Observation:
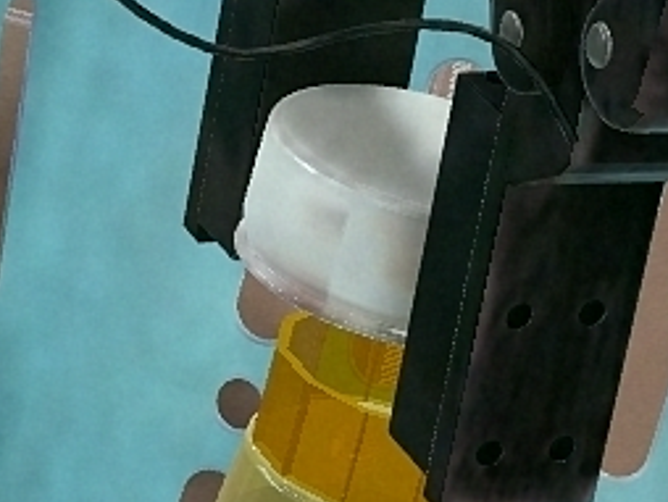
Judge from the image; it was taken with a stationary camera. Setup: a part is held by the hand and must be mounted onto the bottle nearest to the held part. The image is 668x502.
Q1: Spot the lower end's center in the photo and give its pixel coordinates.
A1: [395, 279]
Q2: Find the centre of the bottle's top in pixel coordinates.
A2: [412, 366]
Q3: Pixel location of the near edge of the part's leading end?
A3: [377, 341]
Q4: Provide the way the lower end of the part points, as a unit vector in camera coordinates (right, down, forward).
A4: [-0.25, 0.90, 0.37]
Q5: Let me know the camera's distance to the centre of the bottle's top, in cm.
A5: 51.9 cm
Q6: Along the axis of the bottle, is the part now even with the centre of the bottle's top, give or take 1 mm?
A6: no
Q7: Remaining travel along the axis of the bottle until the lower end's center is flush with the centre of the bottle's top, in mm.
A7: 8 mm
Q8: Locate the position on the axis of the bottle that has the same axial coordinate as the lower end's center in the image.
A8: [430, 304]
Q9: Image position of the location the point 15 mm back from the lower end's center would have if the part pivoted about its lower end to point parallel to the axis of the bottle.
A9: [426, 164]
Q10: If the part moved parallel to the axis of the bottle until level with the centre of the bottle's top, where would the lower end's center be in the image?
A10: [378, 341]
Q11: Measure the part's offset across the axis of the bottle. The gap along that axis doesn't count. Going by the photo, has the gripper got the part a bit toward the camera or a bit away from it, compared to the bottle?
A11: A bit away from the camera, 4 mm.
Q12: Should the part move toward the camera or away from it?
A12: toward
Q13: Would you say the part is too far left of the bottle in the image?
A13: Yes
